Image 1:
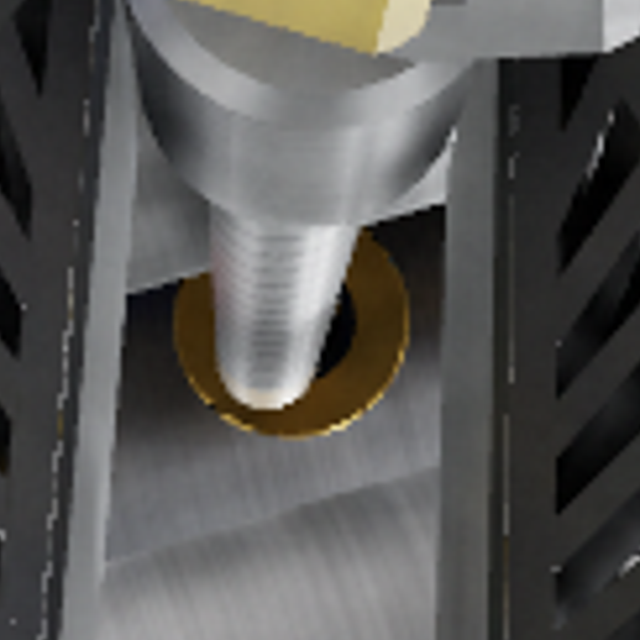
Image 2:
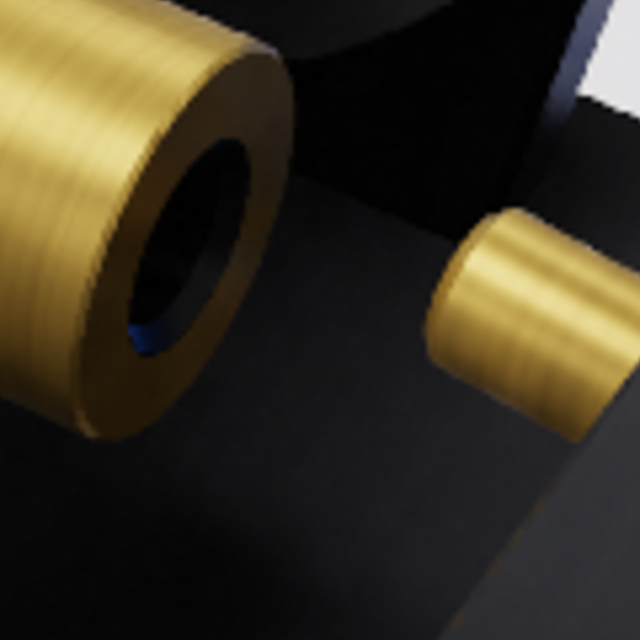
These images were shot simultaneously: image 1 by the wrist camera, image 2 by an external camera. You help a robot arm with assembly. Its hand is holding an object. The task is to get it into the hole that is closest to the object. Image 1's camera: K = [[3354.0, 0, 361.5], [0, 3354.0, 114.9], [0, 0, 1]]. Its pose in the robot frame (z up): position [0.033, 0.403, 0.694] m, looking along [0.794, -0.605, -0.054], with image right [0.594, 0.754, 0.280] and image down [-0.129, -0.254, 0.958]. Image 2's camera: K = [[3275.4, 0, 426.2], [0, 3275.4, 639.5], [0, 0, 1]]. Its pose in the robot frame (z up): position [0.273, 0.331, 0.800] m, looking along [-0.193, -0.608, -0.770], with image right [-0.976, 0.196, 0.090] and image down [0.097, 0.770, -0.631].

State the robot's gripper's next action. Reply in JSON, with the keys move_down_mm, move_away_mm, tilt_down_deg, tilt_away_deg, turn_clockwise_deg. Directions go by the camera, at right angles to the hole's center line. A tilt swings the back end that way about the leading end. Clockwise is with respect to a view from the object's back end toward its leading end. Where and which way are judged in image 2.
{"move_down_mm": 3.9, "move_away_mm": 0.0, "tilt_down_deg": -4, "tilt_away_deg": -2, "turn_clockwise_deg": 0}
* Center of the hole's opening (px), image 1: [291, 320]
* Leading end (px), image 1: [266, 359]
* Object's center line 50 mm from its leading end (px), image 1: [274, 297]
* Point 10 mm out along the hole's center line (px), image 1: [291, 319]
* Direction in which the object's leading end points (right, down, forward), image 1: [-0.04, 0.15, 0.99]
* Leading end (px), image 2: [461, 278]
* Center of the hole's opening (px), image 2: [189, 246]
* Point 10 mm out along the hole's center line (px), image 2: [376, 333]
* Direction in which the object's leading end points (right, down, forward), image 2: [-0.85, -0.49, 0.20]
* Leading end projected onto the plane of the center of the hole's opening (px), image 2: [224, 170]
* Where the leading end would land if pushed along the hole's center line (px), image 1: [267, 359]
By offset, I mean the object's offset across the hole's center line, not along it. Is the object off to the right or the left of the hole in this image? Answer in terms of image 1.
The left
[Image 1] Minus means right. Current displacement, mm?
2 mm
